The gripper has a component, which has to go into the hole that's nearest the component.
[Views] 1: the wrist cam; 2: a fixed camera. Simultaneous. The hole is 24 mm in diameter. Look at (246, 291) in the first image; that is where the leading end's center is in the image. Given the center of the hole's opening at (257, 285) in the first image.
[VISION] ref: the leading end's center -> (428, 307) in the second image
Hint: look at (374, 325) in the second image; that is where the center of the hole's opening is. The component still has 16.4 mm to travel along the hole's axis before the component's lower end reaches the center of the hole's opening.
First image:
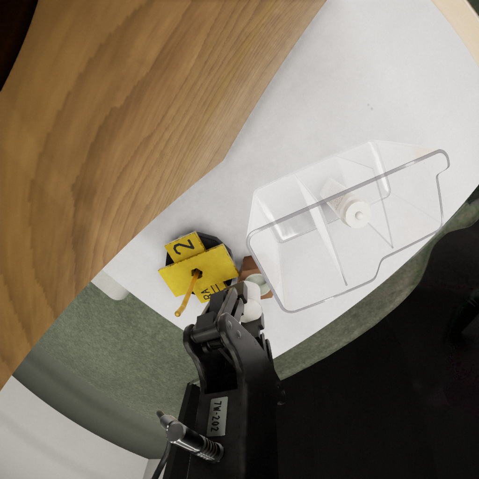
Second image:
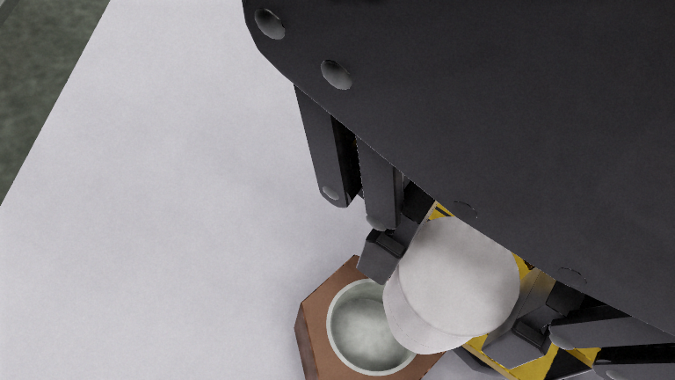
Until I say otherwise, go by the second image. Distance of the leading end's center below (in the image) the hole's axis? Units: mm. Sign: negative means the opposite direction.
-0.6

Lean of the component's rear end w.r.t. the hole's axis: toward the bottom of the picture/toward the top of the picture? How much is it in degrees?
Down, 1°
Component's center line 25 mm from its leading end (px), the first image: (245, 310)
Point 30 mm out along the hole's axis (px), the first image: (256, 306)
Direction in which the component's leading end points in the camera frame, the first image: [0.06, -0.43, 0.90]
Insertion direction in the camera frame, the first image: [0.08, -0.42, 0.90]
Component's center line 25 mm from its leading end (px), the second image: (458, 274)
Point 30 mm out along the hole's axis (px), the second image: (400, 291)
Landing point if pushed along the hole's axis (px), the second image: (412, 324)
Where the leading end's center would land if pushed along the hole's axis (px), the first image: (247, 280)
